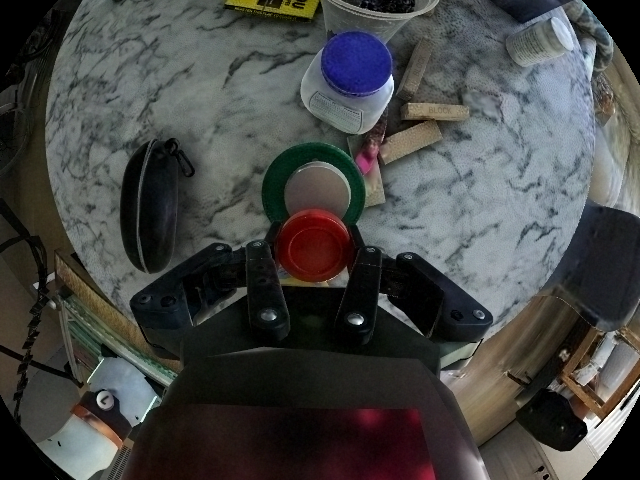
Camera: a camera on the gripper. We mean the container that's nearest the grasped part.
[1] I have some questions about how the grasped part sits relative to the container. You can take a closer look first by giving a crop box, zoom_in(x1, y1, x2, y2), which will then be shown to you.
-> zoom_in(220, 140, 420, 340)
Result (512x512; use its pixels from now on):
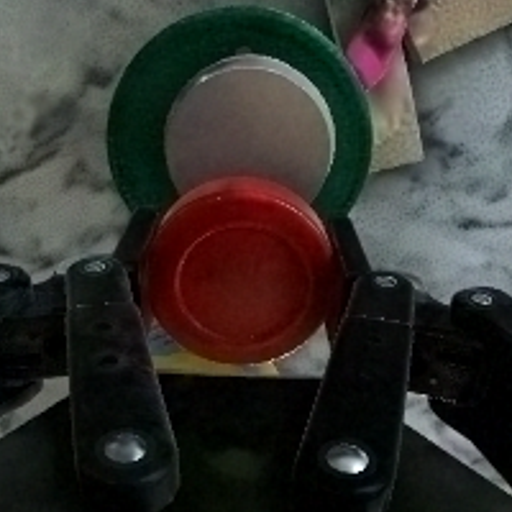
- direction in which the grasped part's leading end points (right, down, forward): [0.00, -0.39, 0.92]
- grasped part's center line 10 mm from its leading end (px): [240, 279]
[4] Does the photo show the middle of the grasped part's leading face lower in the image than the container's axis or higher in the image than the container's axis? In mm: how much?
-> 27 mm lower
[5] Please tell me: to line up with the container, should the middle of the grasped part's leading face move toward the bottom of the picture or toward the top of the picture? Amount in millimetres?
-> 27 mm up
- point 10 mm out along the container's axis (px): [247, 157]
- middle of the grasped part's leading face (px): [241, 262]
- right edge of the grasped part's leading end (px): [330, 262]
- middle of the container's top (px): [248, 151]
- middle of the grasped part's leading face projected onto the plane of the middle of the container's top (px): [241, 259]
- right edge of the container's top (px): [332, 151]
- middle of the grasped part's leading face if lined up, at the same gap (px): [248, 152]
